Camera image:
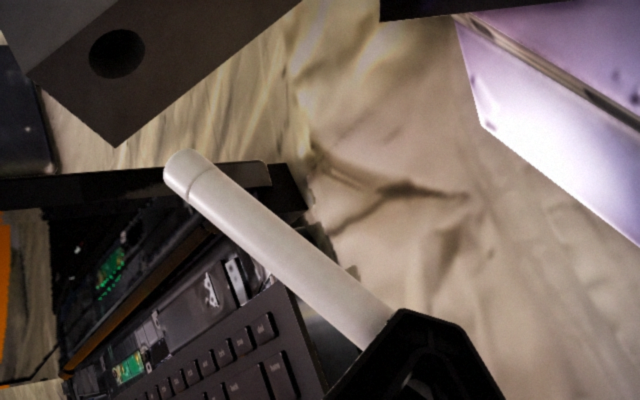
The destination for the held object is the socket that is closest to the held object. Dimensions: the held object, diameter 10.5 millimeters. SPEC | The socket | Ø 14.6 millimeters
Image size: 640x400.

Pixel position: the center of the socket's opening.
(117, 54)
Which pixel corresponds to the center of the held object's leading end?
(177, 164)
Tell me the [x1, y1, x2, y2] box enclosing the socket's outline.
[88, 29, 144, 78]
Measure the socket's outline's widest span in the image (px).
59 px
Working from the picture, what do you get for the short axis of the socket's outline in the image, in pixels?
47 px
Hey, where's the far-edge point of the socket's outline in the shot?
(129, 73)
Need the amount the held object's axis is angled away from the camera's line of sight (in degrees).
57 degrees
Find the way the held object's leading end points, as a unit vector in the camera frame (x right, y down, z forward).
[-0.73, -0.56, 0.39]
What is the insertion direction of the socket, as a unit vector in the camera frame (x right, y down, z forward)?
[-0.51, -0.67, 0.54]
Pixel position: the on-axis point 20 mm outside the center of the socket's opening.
(147, 101)
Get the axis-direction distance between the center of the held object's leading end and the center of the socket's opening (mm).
36 mm
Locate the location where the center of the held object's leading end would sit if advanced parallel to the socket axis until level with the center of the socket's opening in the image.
(121, 76)
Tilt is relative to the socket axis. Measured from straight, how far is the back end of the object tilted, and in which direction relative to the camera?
7°, away from the camera
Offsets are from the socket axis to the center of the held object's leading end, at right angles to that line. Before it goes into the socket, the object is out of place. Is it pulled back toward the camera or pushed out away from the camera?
Pushed out
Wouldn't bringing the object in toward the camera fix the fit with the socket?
Yes
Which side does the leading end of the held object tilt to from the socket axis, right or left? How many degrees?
Left, 15 degrees
